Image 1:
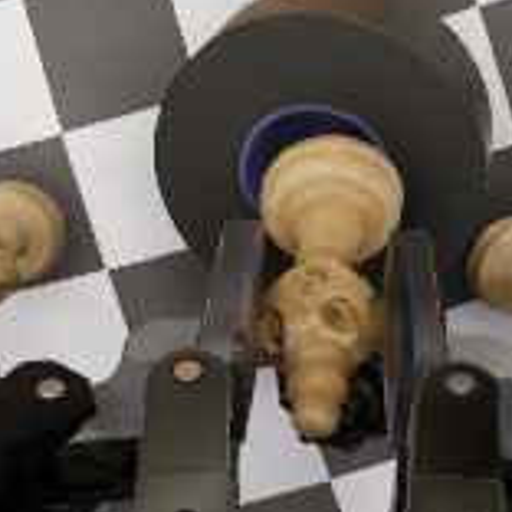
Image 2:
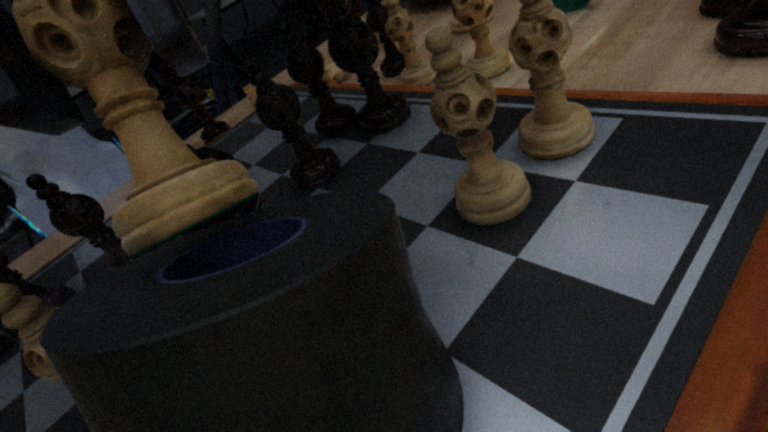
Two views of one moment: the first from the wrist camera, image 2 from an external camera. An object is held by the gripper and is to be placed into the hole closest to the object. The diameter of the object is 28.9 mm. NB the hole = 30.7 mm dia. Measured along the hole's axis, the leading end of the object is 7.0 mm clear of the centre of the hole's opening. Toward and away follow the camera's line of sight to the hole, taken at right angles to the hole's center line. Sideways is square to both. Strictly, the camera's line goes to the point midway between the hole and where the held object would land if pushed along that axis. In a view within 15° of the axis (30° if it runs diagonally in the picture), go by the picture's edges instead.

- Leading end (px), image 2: (199,224)

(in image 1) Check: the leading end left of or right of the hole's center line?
Right
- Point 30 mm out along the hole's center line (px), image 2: (181,111)
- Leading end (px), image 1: (332,191)
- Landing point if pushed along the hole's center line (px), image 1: (338,176)
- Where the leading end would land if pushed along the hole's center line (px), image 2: (212,254)
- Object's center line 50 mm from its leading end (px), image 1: (322,353)
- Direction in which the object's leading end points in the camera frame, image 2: [0.44, 0.88, 0.19]

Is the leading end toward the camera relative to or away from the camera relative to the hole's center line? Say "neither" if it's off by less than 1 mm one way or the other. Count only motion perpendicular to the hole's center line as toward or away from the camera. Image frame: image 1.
Toward

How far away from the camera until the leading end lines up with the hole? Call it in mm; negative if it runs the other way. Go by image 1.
2.0
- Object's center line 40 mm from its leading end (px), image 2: (92,47)
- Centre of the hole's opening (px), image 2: (235,245)

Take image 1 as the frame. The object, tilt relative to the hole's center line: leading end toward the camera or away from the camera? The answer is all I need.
Toward
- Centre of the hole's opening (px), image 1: (314,175)
